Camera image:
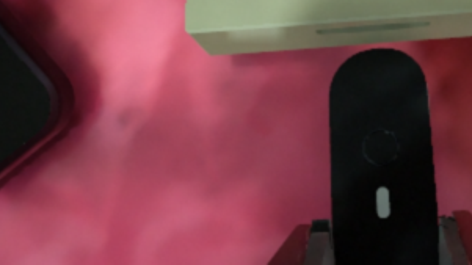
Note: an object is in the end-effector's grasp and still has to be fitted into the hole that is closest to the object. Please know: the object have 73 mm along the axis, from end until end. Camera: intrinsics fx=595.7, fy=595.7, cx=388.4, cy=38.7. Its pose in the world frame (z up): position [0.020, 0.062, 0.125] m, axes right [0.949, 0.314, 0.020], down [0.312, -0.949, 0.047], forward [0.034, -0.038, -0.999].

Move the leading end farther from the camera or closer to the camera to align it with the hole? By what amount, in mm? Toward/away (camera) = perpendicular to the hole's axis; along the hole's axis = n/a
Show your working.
Leading end at [375, 49], hole at [373, 28]
Gap along the axis ≈ 1.1 mm
Pushed straight in, it lands at [375, 43]
Its miss has a component of 15.7 px farther from the camera
Scale that way ≈ 1.9 px/mm
Offset = 15.7 / 1.9 = 8.3 mm
So: closer, 8.3 mm
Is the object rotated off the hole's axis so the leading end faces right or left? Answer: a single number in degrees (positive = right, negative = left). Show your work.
Leading end at [375, 49]
30 mm back along its center line: [384, 223]
If it were straight, that would be at [388, 223]
The difference has a component of 3.6 px left
At about 6.17 px/mm, that's 3.6 / 6.17 = 0.6 mm
Its rear end leans asin(0.6 / 30) = 1° that way, so its leading end points right
So: 1
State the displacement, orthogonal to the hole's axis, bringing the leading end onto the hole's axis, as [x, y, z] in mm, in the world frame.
[-1.2, 2.8, 7.7]
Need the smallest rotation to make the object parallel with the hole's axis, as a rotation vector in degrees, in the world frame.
[2, 1, 1]
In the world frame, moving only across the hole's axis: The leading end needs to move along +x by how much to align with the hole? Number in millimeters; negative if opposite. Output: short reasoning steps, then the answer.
Move right ≈ -0.1 mm, along [0.92, 0.38, -0.01]
Move farther from the camera ≈ -8.3 mm, along [0.13, -0.34, -0.93]
x: -0.1 × 0.92 + -8.3 × 0.13 = -1.2 mm
So: -1.2
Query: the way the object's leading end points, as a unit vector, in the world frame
[-0.33, 0.85, -0.40]
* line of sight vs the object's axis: 70°
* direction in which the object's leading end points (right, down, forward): [-0.06, -0.93, 0.35]
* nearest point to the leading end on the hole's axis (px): [373, 34]
